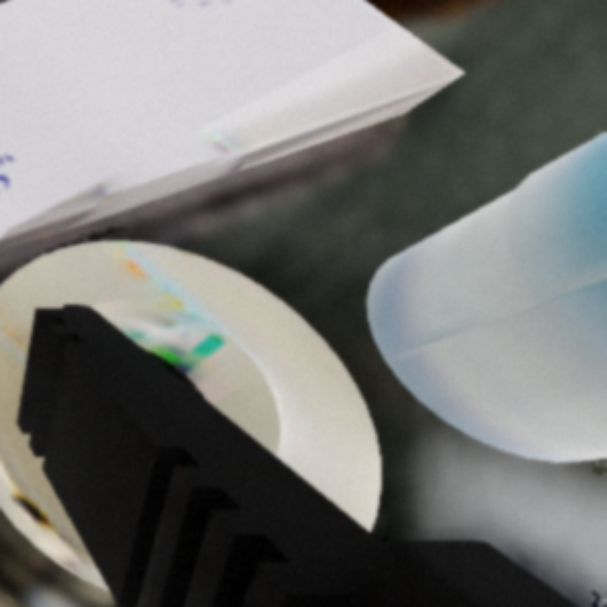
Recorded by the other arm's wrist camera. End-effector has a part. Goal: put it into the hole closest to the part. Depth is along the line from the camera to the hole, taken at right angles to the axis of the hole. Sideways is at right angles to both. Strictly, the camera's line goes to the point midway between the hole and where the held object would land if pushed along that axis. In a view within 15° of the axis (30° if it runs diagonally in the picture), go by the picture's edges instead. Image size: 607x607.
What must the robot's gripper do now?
Tilt the part's upper end 4 degrees toward the top of the picture, pivoting on its bottom. Move the part 11.2 mm toward the top of the picture and 19.9 mm to the near side. Then guide it straight in.
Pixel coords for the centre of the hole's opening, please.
[158, 392]
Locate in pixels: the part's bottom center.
[494, 342]
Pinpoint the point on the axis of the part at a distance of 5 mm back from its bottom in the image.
[548, 325]
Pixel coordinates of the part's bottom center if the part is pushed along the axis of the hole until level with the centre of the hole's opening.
[353, 401]
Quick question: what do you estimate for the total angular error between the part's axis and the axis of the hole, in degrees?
4 degrees
